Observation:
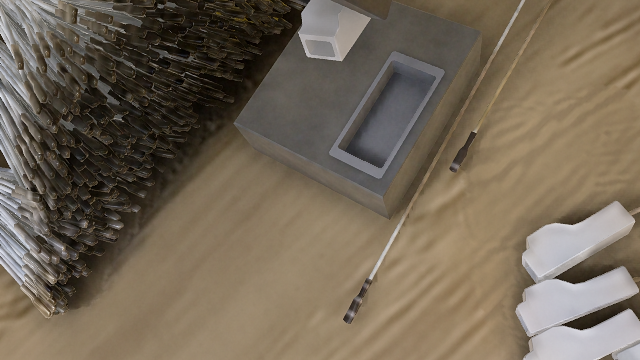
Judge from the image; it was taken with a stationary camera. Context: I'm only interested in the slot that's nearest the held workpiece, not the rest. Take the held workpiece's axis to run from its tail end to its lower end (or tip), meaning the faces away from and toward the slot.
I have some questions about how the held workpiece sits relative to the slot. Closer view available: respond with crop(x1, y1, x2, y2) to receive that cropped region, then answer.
crop(260, 0, 520, 260)
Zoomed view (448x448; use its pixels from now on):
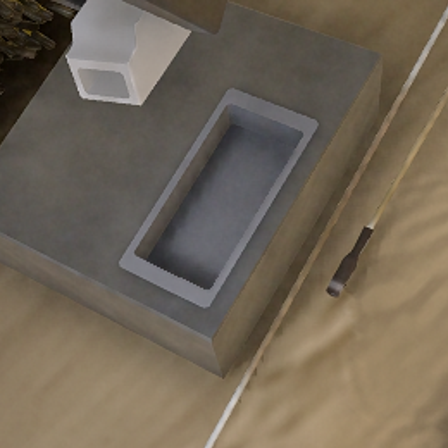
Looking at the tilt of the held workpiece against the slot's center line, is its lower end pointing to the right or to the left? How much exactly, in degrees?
0 degrees
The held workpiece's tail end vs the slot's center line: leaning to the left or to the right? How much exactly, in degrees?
0 degrees
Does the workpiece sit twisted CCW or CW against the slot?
It sits twisted 8° CCW.
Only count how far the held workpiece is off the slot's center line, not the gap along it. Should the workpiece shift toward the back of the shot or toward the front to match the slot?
Toward the front
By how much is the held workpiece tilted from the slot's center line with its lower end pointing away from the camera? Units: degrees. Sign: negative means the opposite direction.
-18
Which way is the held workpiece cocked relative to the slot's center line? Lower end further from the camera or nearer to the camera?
Nearer
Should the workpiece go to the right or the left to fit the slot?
It should go to the right.
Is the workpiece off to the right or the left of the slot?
It's off to the left.
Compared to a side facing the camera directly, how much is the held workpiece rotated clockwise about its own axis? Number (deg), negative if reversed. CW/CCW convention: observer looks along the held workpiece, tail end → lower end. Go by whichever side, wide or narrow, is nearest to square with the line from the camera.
+35
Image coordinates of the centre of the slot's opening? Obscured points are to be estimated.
(219, 193)
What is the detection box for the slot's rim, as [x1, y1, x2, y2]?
[132, 102, 305, 291]
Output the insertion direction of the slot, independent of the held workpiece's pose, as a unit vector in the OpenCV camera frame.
[0.22, 0.36, 0.91]
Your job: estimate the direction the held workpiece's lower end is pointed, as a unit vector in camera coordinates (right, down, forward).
[0.27, 0.62, 0.74]
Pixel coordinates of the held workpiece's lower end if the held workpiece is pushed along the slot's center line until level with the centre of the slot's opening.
(180, 139)
